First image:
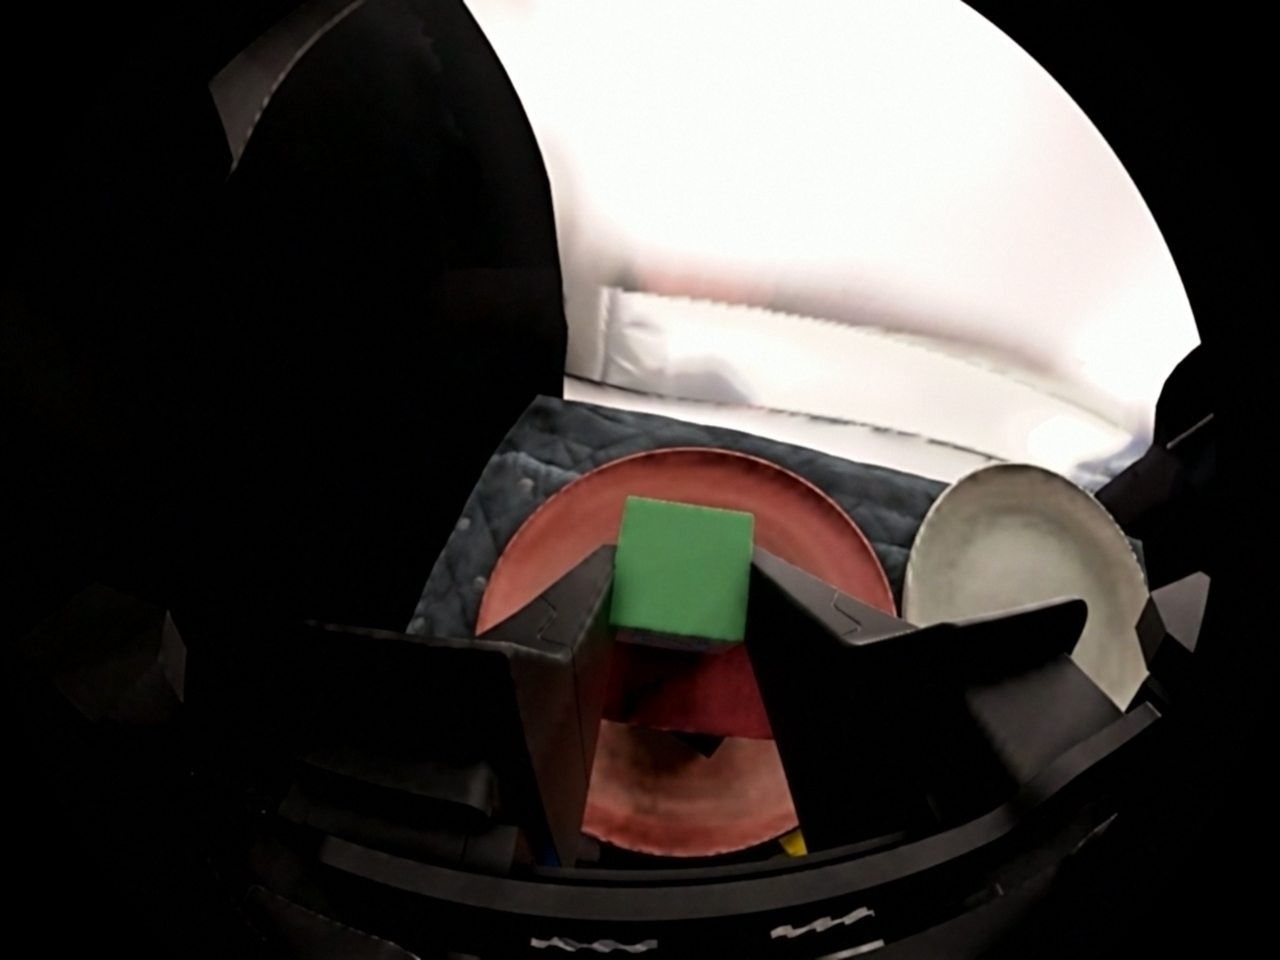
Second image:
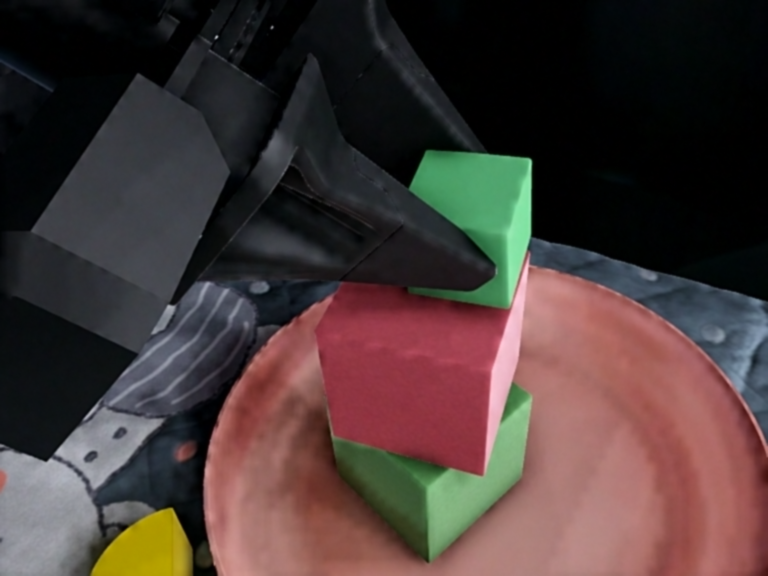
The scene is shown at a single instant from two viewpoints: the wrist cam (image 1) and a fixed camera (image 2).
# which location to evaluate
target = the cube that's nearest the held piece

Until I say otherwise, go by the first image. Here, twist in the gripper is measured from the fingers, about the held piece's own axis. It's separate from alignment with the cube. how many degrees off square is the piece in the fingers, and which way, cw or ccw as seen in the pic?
9° cw
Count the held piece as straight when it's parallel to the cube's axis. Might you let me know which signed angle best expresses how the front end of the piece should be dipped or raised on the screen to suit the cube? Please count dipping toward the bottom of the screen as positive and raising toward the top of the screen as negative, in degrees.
+4°
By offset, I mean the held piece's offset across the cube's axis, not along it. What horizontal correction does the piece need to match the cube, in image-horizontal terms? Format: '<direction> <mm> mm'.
right 5.9 mm
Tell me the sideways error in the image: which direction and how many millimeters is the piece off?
Left, 5.9 mm
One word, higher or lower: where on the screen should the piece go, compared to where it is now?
lower
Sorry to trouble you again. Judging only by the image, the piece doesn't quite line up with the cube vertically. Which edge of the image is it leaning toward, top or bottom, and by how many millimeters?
Top, 11.8 mm
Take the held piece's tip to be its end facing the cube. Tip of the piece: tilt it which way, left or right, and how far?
7° to the right
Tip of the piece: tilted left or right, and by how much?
Left by 7°
